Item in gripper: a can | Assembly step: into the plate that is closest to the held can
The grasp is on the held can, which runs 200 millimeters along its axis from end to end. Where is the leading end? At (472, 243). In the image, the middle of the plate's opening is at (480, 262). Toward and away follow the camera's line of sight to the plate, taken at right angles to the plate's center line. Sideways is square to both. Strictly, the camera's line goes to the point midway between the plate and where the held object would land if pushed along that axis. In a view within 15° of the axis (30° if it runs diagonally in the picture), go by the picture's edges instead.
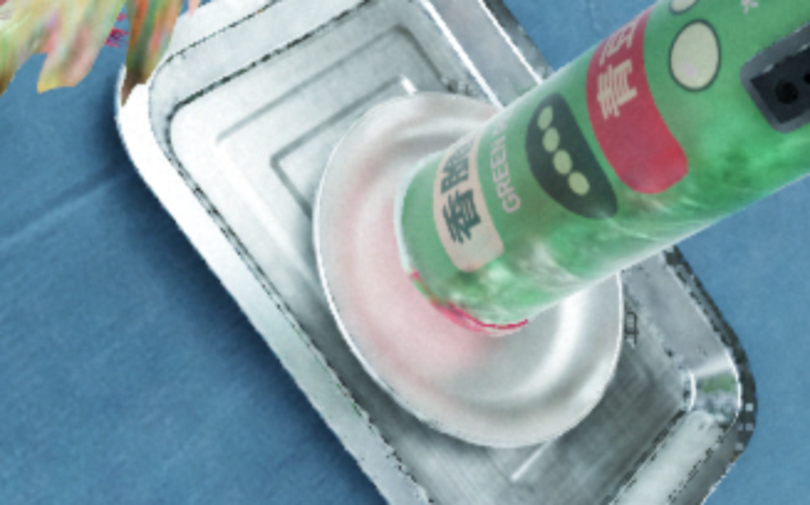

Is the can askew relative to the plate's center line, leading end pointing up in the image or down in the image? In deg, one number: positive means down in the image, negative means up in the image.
0
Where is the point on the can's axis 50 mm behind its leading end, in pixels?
(556, 192)
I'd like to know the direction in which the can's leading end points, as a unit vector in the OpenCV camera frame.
[-0.59, 0.32, 0.74]
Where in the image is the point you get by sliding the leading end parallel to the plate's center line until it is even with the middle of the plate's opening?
(467, 246)
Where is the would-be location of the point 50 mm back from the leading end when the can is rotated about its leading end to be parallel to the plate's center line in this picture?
(556, 192)
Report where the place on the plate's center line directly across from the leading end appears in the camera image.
(485, 259)
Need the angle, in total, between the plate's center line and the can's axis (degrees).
0°
